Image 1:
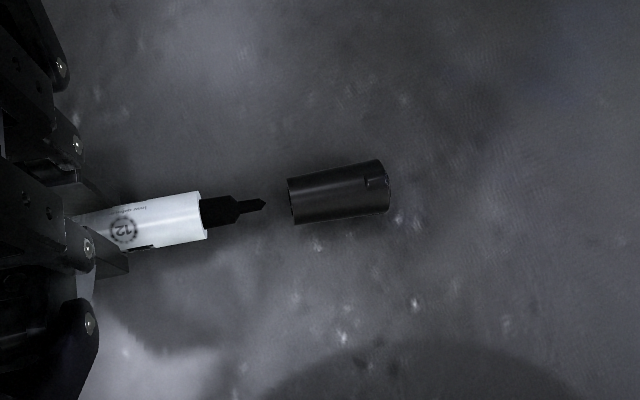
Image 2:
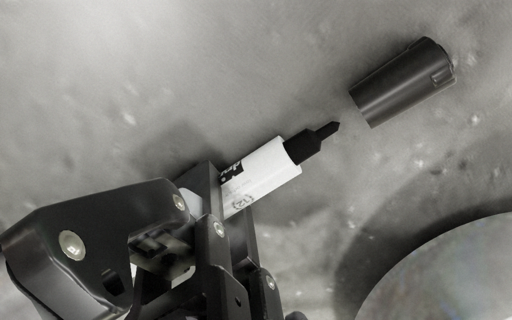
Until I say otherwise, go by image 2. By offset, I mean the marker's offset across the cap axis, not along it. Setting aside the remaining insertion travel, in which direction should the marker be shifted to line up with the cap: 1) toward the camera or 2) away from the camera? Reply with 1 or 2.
2
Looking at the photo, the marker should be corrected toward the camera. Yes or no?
No
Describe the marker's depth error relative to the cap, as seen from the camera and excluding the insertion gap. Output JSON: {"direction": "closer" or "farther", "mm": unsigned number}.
{"direction": "closer", "mm": 1.6}
